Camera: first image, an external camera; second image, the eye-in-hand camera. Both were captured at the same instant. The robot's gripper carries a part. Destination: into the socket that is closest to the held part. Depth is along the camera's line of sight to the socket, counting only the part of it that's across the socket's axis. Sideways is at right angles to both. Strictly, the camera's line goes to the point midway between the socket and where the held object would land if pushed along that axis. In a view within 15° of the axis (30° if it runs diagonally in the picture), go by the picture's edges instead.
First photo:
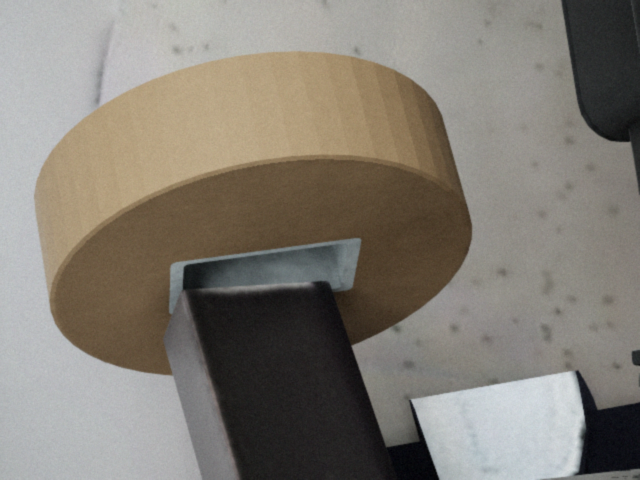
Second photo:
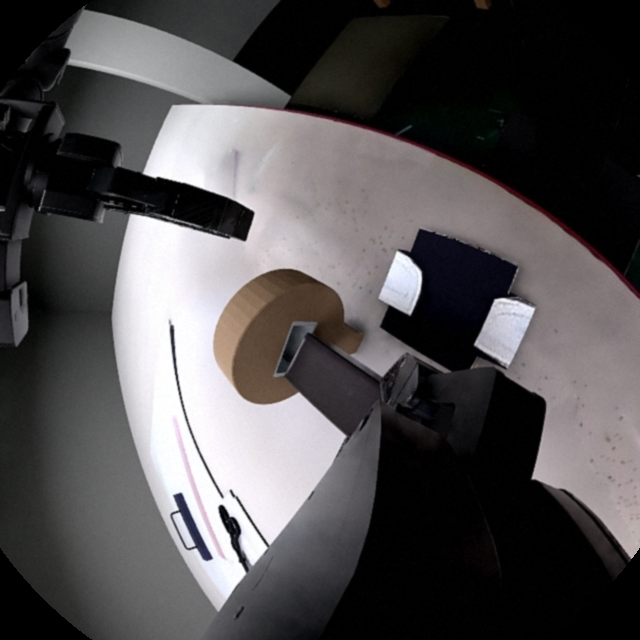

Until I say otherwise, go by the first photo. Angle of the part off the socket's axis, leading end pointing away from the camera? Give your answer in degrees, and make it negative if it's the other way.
+5
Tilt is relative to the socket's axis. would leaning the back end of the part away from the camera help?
yes
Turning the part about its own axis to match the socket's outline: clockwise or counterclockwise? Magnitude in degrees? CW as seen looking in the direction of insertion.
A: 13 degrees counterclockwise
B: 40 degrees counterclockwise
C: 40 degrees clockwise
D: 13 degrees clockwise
A
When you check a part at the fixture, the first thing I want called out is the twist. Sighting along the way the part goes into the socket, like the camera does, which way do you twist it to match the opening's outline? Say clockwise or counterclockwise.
counterclockwise
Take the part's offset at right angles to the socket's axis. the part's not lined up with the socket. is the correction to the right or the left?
to the right
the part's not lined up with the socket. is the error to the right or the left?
to the left
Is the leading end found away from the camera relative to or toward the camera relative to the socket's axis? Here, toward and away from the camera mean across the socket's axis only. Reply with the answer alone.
Away
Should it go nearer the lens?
Yes
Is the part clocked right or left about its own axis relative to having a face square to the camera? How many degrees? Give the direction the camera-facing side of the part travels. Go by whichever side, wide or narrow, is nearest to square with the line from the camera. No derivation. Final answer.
24 degrees right
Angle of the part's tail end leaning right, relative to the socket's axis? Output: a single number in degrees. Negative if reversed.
+5
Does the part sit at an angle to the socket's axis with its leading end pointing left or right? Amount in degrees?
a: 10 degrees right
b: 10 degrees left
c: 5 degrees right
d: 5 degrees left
d
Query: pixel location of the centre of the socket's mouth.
(264, 276)
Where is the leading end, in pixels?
(245, 308)
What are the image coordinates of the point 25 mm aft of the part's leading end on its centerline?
(270, 387)
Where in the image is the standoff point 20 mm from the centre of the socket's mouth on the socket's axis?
(278, 344)
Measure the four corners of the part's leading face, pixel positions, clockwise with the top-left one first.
(179, 287), (330, 278), (307, 328), (161, 338)
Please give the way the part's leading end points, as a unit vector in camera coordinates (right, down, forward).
[-0.27, -0.78, 0.56]
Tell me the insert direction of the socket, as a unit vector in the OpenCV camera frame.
[-0.20, -0.85, 0.49]
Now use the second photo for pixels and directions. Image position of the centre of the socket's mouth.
(295, 349)
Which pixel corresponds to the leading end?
(304, 357)
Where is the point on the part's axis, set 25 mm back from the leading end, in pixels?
(323, 373)
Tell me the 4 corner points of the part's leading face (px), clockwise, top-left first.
(306, 331), (324, 337), (301, 380), (282, 377)
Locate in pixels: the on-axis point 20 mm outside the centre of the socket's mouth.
(312, 363)
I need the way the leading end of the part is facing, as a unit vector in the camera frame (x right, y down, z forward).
[-0.62, -0.39, 0.68]
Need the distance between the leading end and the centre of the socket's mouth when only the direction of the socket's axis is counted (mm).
3.8
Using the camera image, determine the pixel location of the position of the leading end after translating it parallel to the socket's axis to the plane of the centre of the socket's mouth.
(301, 354)
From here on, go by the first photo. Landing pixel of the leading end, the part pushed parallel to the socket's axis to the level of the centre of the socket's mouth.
(242, 295)
